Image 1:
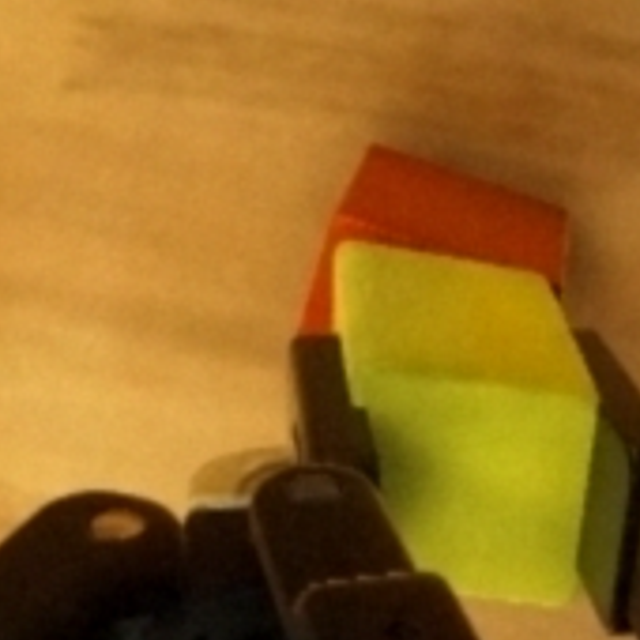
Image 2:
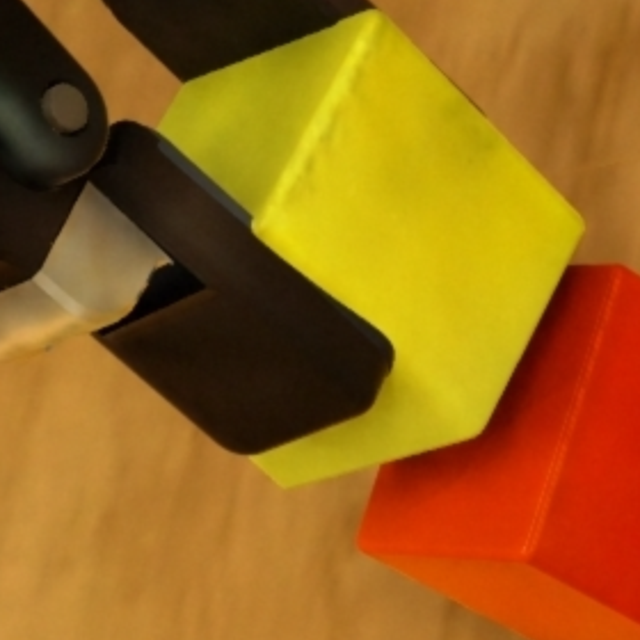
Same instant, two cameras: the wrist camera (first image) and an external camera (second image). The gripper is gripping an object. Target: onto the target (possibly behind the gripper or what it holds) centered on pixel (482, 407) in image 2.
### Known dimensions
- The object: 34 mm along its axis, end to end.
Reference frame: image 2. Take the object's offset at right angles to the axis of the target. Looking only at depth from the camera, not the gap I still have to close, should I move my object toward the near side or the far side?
Toward the near side.
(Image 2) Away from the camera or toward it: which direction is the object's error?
Away from the camera.
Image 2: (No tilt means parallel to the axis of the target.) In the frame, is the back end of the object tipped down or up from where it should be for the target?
up
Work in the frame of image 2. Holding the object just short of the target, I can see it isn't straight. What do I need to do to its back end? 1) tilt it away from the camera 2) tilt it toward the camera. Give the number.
2
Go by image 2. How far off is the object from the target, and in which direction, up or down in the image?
2.1 mm up
